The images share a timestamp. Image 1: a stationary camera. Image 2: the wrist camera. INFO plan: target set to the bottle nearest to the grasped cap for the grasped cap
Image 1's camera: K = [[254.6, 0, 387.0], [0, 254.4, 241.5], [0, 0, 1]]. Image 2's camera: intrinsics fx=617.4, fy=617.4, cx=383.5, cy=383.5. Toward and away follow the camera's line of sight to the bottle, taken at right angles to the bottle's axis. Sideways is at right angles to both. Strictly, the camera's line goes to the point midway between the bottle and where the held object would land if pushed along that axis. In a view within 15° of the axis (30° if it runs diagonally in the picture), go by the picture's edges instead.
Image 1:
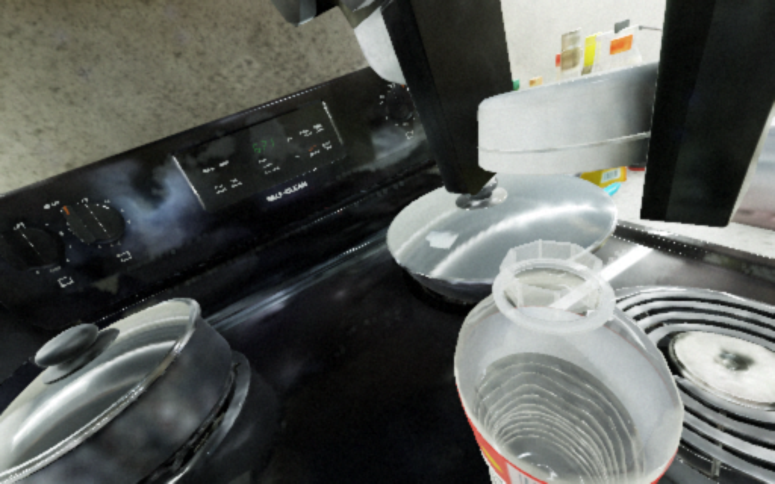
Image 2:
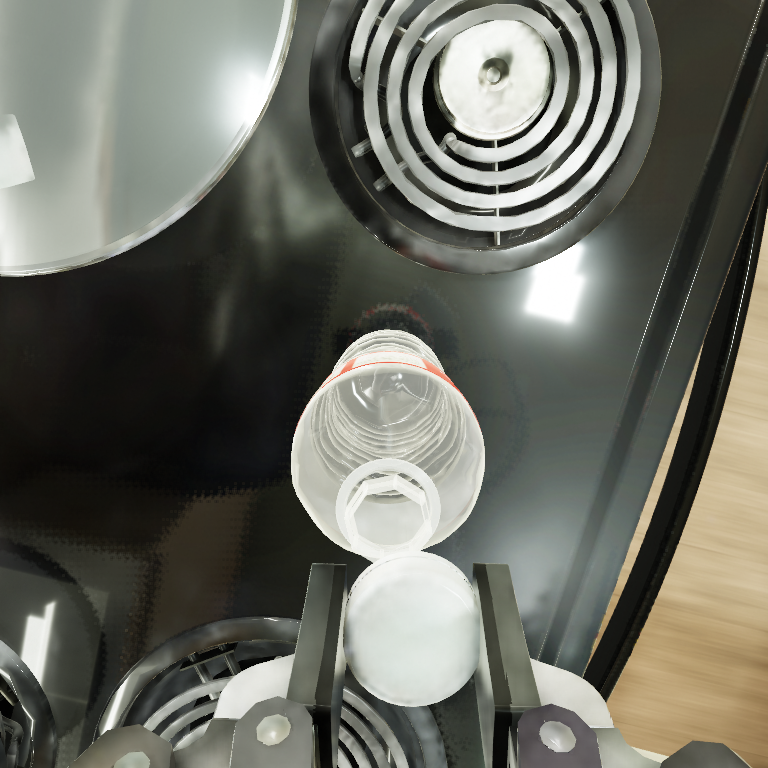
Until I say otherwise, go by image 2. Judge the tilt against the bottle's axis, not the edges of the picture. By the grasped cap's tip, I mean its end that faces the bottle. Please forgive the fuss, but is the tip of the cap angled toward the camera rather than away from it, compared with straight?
No
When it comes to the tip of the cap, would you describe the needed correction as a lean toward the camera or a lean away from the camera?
Toward
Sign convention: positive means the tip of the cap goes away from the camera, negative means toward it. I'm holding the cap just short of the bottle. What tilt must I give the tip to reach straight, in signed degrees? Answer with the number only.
-8
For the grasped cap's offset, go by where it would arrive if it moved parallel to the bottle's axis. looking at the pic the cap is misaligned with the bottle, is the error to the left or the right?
to the right
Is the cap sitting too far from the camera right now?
Yes
